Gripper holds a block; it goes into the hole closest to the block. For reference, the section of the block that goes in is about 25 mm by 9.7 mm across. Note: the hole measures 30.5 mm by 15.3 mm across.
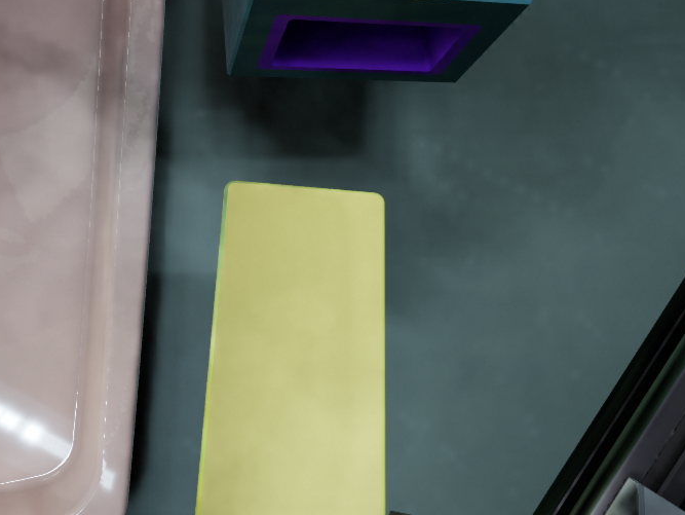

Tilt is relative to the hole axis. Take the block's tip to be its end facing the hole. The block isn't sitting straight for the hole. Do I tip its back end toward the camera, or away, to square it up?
Away
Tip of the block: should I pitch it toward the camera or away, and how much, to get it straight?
Toward, 7°
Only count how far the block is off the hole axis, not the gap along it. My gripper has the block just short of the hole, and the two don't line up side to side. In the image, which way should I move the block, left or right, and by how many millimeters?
Right, 13.2 mm
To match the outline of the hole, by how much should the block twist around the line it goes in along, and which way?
Clockwise, 7°.
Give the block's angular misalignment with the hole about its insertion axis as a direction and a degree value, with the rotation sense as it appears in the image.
anticlockwise 7 deg
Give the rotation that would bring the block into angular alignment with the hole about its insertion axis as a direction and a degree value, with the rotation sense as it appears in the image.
clockwise 7 deg
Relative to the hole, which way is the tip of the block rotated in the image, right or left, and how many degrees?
Right, 7 degrees
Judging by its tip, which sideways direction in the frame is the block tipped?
Right
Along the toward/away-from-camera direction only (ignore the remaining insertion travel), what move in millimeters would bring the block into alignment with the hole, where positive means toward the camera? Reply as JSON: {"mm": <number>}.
{"mm": -1.7}
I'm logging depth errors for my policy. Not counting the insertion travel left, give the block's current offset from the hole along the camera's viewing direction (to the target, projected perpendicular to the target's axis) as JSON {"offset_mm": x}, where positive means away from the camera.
{"offset_mm": -1.7}
